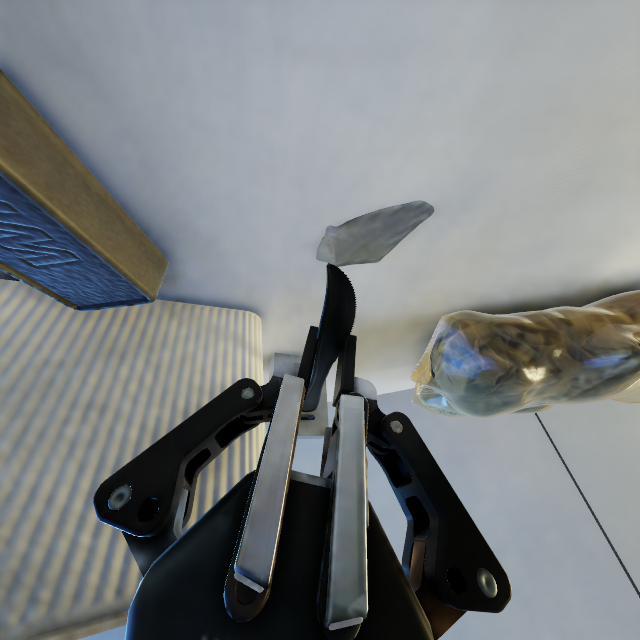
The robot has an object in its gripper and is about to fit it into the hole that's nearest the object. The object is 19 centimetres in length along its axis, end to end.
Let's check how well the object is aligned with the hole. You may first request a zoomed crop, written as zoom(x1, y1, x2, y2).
zoom(260, 350, 360, 450)
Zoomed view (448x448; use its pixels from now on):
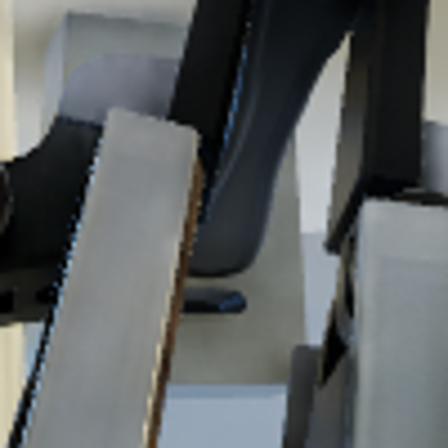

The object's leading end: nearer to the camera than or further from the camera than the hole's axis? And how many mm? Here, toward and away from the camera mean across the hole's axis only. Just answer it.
nearer, 0.3 mm

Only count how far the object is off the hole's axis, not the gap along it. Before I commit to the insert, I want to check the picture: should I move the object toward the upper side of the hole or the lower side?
Move it toward the lower side in the picture.

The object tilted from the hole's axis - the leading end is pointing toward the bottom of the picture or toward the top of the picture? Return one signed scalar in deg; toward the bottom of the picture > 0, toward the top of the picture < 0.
11

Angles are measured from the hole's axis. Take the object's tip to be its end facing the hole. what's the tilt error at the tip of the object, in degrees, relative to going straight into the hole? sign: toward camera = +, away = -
-10°

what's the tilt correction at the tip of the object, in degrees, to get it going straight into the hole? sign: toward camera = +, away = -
+10°

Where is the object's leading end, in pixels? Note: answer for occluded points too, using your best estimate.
(209, 273)

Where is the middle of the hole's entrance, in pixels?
(204, 300)

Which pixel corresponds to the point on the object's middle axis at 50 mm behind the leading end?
(232, 196)

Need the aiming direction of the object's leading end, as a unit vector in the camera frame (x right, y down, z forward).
[-0.13, 0.62, 0.77]

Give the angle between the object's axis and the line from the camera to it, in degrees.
17 deg

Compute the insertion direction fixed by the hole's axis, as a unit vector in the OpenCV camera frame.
[-0.38, 0.52, 0.76]

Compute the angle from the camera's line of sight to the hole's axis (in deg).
22 deg

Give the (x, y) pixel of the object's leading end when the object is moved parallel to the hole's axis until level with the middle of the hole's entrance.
(194, 282)

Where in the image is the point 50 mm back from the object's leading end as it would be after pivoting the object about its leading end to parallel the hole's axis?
(293, 220)
